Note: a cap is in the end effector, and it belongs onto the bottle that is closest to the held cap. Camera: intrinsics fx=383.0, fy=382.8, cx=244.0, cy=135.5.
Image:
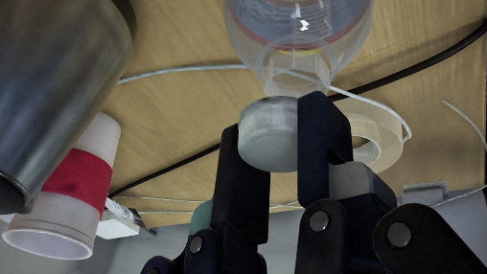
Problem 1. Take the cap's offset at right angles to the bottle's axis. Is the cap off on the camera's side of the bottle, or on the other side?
the other side
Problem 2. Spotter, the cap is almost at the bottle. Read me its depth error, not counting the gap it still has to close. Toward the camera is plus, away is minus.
-3 mm
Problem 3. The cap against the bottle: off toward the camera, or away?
away
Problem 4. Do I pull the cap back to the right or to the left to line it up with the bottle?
right
